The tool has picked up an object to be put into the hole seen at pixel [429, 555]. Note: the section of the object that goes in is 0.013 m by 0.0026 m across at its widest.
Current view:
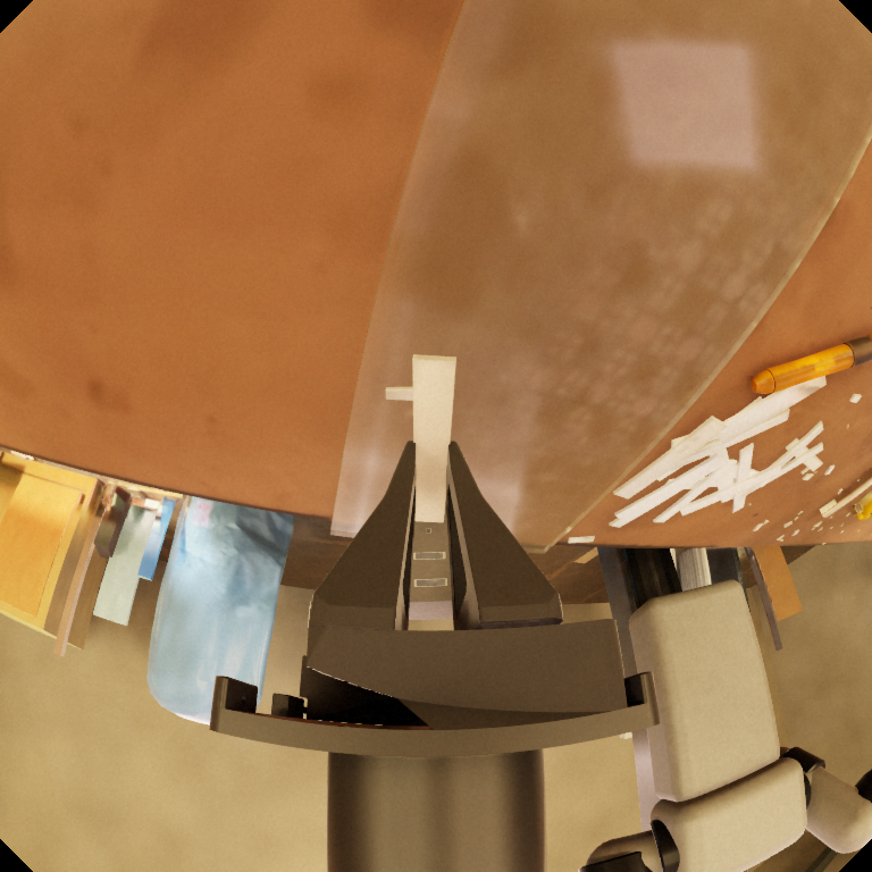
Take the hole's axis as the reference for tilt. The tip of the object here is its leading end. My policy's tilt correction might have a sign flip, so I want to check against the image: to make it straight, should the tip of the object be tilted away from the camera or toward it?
The tip should be tilted away from the camera.

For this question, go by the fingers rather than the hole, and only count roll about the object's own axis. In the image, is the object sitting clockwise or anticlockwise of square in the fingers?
clockwise

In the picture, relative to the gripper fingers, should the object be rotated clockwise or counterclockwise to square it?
It should be rotated counterclockwise.

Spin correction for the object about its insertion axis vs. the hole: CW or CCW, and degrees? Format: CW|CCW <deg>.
CCW 6.1

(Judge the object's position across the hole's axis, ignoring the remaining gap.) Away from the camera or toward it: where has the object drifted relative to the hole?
Away from it

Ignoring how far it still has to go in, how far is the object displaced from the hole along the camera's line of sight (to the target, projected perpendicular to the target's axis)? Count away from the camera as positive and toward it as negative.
+6.0 mm

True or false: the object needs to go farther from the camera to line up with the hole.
False
